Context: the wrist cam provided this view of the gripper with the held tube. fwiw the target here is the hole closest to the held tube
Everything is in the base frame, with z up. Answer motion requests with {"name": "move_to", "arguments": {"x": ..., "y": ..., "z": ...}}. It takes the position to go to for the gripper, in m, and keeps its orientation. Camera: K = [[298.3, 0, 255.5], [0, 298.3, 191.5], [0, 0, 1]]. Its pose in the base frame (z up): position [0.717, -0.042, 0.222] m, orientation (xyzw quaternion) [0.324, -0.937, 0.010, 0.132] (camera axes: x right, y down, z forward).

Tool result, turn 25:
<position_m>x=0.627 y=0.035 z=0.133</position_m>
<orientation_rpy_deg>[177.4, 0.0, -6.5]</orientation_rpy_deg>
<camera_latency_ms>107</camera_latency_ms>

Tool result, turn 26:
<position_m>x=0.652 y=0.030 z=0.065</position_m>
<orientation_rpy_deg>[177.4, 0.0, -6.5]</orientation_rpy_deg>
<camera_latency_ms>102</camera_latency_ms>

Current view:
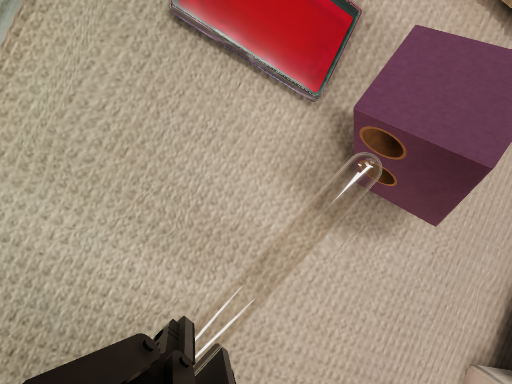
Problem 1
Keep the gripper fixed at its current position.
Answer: {"name": "move_to", "arguments": {"x": 0.652, "y": 0.030, "z": 0.065}}

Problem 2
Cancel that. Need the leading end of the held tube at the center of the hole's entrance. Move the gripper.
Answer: {"name": "move_to", "arguments": {"x": 0.656, "y": 0.024, "z": 0.070}}

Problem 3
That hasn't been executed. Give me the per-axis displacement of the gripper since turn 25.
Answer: x=0.025 y=-0.005 z=-0.068
